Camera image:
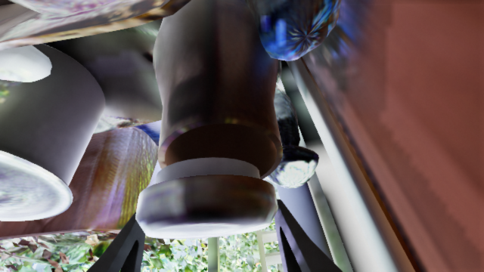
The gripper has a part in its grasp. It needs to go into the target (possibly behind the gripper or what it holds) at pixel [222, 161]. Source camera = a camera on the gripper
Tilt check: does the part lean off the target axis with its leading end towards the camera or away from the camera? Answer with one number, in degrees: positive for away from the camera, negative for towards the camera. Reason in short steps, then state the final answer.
If it were straight, the part would be seen about 60° from end-on
It's seen about 71° from end-on
Its back end leans 71 - 60 = 11° away from the camera, so its leading end points towards the camera
Answer: -11
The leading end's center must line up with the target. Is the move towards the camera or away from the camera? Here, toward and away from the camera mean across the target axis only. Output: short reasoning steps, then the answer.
Leading end at (209, 178), target at (222, 161)
Gap along the axis ≈ 7.0 mm
Pushed straight in, it lands at (209, 169)
Its miss has a component of 7.0 px away from the camera
Scale that way ≈ 0.83 px/mm
Offset = 7.0 / 0.83 = 8.4 mm
Answer: towards
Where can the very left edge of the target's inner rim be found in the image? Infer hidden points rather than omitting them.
(165, 164)
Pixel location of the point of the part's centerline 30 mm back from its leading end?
(210, 227)
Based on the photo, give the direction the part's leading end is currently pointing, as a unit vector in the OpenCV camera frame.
[-0.09, -0.86, 0.50]
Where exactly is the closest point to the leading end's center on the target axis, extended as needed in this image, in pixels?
(222, 171)
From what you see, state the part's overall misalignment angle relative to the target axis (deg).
11°
